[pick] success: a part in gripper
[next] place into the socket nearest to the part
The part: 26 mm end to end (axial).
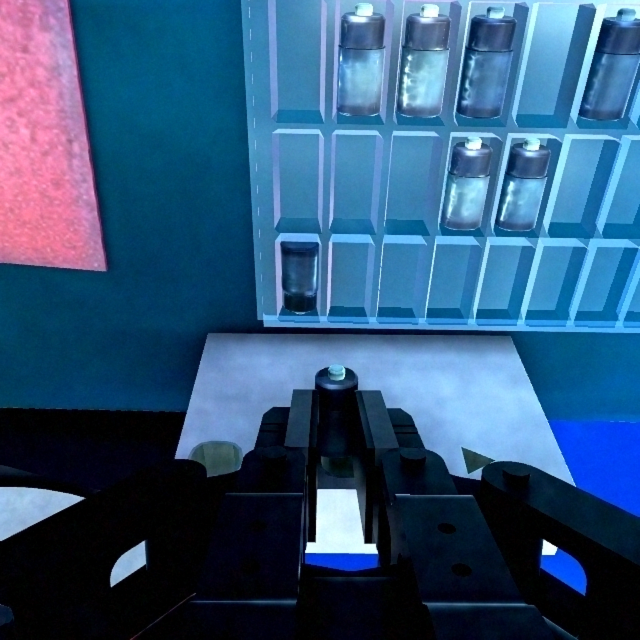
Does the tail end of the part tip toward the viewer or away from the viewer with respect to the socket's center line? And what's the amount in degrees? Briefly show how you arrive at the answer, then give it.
If it were straight, the part would be seen about 43° from end-on
It's seen about 49° from end-on
Its tail end leans 49 - 43 = 6° away from the viewer, so its leading end points toward the viewer
Answer: away, 6°
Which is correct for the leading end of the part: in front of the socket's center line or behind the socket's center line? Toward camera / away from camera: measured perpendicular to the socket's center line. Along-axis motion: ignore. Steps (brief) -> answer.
Leading end at (334, 446), socket at (345, 459)
Gap along the axis ≈ 3.1 mm
Pushed straight in, it lands at (334, 454)
Its miss has a component of 4.3 px away from the viewer
Scale that way ≈ 2.69 px/mm
Offset = 4.3 / 2.69 = 1.6 mm
Answer: behind
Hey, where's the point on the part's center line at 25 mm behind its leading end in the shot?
(336, 372)
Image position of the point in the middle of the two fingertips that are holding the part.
(336, 435)
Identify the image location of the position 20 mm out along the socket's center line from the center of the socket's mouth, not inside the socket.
(347, 406)
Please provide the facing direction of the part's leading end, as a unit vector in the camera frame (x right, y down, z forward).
[-0.01, 0.87, 0.49]
